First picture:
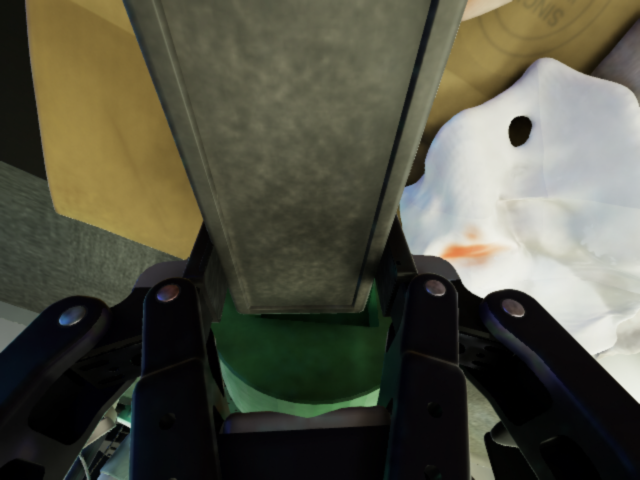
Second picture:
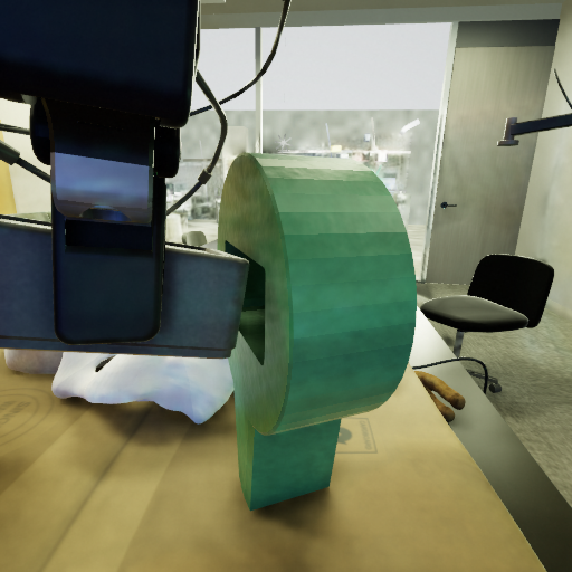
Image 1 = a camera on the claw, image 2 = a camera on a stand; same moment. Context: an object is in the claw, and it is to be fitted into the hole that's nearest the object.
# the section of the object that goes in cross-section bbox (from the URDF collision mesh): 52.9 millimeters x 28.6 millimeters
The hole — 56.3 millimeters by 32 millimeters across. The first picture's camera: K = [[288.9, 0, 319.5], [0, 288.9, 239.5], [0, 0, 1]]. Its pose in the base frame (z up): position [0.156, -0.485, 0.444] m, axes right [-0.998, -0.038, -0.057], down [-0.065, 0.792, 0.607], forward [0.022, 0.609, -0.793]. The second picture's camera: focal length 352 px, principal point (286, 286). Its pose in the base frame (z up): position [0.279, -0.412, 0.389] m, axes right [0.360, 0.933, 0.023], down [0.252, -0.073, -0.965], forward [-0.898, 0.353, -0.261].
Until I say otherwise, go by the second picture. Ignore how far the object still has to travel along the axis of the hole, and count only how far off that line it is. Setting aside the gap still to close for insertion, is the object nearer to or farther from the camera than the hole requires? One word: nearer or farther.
nearer

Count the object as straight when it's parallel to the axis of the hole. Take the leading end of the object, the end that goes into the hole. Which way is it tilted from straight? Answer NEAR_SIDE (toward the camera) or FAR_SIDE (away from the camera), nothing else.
FAR_SIDE

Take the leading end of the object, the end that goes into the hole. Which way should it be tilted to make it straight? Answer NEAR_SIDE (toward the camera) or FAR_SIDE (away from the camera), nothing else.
NEAR_SIDE

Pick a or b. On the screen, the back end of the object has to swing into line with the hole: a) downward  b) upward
a

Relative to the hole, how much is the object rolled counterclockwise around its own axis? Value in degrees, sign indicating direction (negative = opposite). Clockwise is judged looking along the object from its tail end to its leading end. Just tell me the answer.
6

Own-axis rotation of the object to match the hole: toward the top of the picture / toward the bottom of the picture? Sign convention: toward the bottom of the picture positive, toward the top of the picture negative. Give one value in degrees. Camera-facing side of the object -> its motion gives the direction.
6

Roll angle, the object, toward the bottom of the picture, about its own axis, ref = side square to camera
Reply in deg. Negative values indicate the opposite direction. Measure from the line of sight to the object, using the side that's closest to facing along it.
9
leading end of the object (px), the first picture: (301, 286)
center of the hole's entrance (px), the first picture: (316, 294)
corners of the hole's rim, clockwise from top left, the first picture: (264, 266), (373, 274), (379, 327), (247, 317)
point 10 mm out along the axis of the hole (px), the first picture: (316, 278)
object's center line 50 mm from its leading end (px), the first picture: (300, 202)
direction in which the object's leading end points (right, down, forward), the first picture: [-0.04, 0.65, 0.75]
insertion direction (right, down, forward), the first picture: [-0.04, 0.79, 0.61]
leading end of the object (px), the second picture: (225, 294)
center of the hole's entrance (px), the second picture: (241, 294)
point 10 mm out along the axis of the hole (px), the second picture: (213, 296)
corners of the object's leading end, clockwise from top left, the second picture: (217, 249), (253, 260), (236, 359), (207, 316)
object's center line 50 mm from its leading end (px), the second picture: (53, 274)
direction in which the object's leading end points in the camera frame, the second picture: [0.92, 0.12, 0.38]
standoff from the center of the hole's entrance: 7.2 mm
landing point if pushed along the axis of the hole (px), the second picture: (246, 292)
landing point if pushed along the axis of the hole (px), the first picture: (301, 297)
